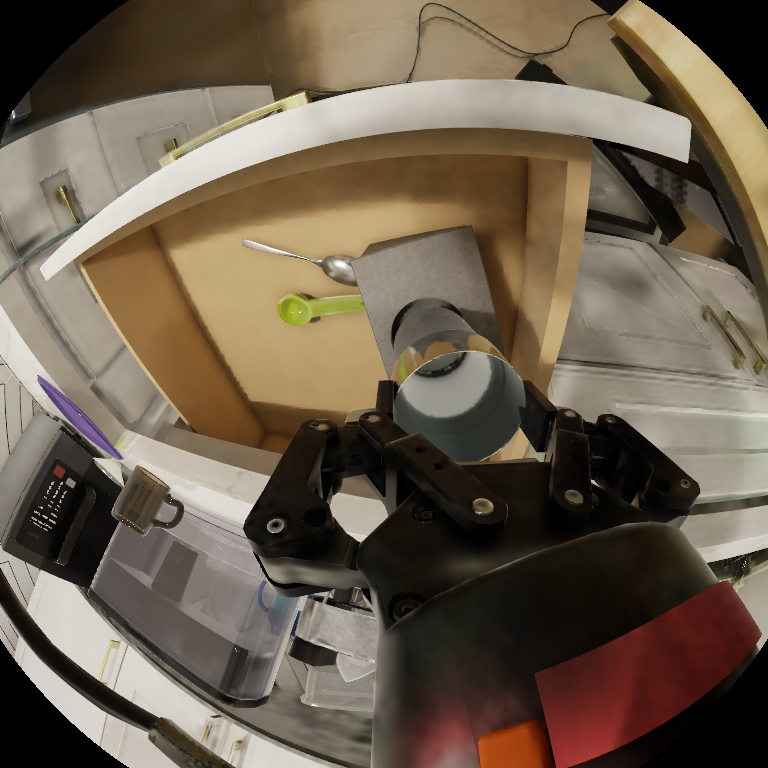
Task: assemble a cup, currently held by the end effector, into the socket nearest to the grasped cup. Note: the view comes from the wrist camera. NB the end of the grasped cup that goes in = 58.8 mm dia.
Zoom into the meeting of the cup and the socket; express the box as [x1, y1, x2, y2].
[310, 250, 530, 470]
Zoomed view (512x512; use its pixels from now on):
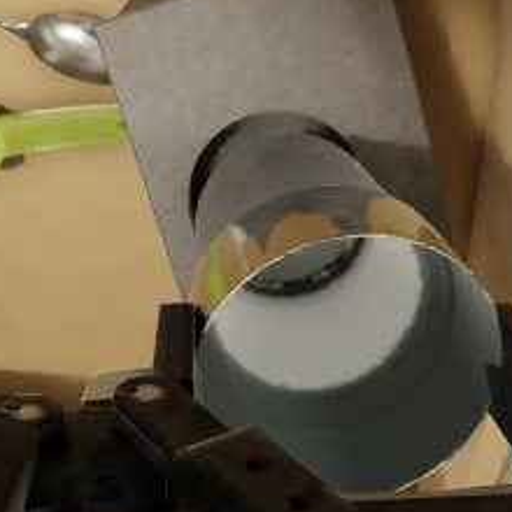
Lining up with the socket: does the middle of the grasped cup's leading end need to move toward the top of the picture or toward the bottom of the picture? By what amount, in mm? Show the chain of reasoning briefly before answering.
Leading end at (284, 215), socket at (278, 201)
Gap along the axis ≈ 6.3 mm
Pushed straight in, it lands at (284, 211)
Its miss has a component of 9.9 px toward the bottom of the picture
Scale that way ≈ 2.95 px/mm
Offset = 9.9 / 2.95 = 3.4 mm
So: up, 3.4 mm
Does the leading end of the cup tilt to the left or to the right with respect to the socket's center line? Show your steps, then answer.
Leading end at (284, 215)
50 mm back along its center line: (312, 283)
If it were straight, that would be at (293, 259)
The difference has a component of 20.7 px to the right
At about 3.81 px/mm, that's 20.7 / 3.81 = 5.4 mm
Its back end leans asin(5.4 / 50) = 6° that way, so its leading end points to the left
So: left
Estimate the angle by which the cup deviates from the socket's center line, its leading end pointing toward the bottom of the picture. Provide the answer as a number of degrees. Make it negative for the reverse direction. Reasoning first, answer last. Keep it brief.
Leading end at (284, 215)
50 mm back along its center line: (312, 283)
If it were straight, that would be at (293, 259)
The difference has a component of 24.4 px toward the bottom of the picture
At about 3.67 px/mm, that's 24.4 / 3.67 = 6.6 mm
Its back end leans asin(6.6 / 50) = 8° that way, so its leading end points toward the top of the picture
So: -8
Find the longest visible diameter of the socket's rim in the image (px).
181 px
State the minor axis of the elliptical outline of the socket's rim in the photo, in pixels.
176 px
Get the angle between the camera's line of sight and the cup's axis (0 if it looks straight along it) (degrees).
23°
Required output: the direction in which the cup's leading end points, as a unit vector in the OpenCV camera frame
[-0.01, -0.47, 0.88]
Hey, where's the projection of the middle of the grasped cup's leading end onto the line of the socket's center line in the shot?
(279, 205)
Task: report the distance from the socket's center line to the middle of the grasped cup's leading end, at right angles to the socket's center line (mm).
3.9 mm
